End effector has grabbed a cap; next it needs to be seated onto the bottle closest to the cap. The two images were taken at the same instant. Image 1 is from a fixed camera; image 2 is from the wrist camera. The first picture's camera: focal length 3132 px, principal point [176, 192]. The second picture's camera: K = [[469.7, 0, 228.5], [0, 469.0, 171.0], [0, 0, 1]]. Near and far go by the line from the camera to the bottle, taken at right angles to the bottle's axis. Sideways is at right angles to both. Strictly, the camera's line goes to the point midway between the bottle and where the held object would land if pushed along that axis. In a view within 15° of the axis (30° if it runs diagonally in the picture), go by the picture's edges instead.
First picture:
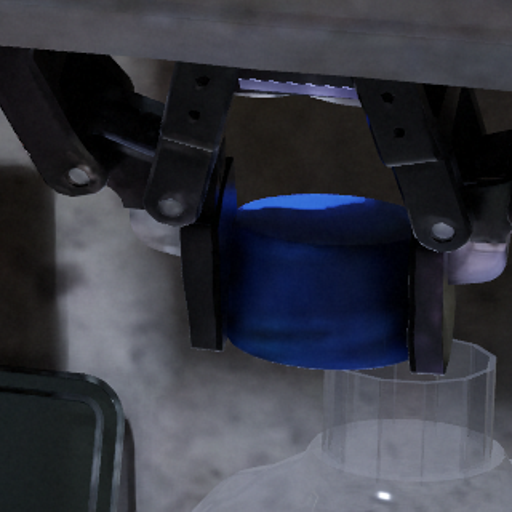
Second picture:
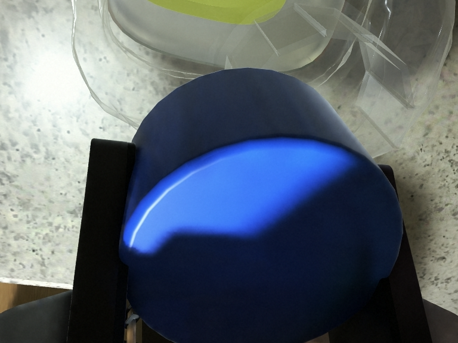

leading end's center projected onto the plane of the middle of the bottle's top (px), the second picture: [234, 157]

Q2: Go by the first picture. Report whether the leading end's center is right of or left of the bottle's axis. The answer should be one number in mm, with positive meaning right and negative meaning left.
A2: -18

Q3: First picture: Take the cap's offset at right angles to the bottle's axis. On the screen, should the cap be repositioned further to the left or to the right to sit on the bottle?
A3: It should be repositioned further to the right.
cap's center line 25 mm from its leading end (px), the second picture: [266, 261]
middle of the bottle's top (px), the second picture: [325, 122]
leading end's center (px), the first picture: [326, 340]
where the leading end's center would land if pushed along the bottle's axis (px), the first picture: [325, 365]
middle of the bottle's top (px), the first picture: [410, 357]

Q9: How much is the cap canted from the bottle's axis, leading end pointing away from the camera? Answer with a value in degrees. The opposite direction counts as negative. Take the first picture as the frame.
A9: 1
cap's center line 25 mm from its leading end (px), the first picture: [332, 224]

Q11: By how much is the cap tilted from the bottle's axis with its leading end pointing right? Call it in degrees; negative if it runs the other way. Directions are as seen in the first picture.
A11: -1
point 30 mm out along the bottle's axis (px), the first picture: [416, 219]
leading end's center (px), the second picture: [238, 170]

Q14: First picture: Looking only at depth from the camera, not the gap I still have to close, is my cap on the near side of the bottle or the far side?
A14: It's on the near side.
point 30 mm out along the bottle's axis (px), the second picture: [389, 212]
